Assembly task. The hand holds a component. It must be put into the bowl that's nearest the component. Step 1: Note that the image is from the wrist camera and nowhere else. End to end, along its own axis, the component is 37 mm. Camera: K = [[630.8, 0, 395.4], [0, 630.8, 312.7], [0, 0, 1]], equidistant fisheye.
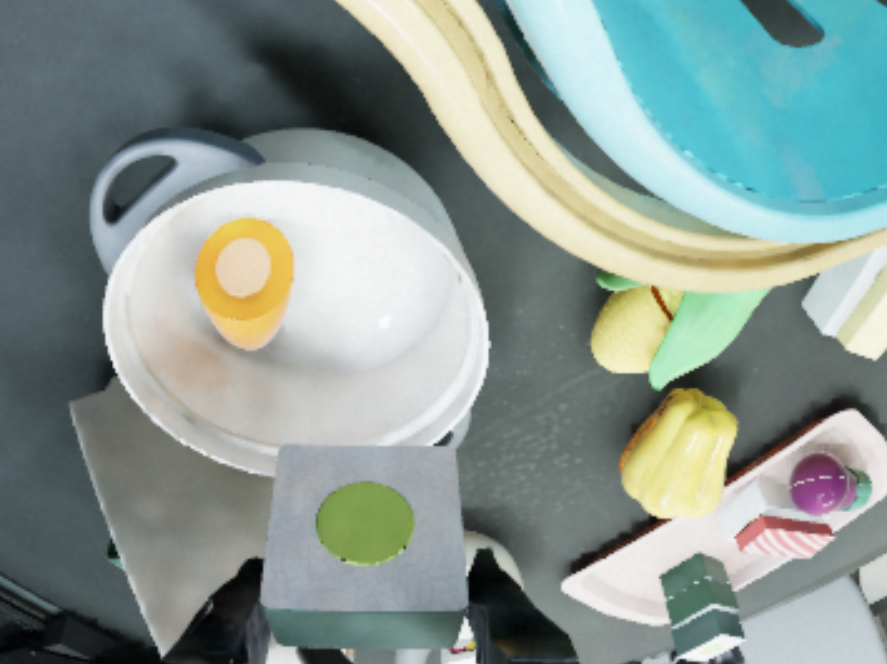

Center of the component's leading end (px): [367, 473]
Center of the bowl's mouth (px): [291, 359]
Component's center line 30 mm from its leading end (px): [365, 599]
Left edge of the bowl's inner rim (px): [110, 338]
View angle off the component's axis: 55.1°
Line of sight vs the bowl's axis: 43.1°
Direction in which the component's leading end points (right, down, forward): [-0.01, -0.65, 0.76]
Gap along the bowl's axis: 51.7 mm
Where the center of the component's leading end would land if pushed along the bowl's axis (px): [371, 324]

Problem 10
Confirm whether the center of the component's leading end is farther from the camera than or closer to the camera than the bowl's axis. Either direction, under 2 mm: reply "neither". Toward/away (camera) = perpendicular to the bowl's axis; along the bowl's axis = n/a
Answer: Closer

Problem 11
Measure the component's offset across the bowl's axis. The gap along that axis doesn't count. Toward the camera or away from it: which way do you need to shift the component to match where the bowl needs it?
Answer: Away

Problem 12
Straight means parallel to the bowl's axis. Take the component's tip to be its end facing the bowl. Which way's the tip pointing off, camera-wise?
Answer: Toward the camera.

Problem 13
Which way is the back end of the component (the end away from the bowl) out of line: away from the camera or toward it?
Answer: Away from the camera

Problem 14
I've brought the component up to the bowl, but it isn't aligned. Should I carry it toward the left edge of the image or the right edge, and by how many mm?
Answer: The left edge, 21.7 mm

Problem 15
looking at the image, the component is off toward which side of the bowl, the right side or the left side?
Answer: the right side
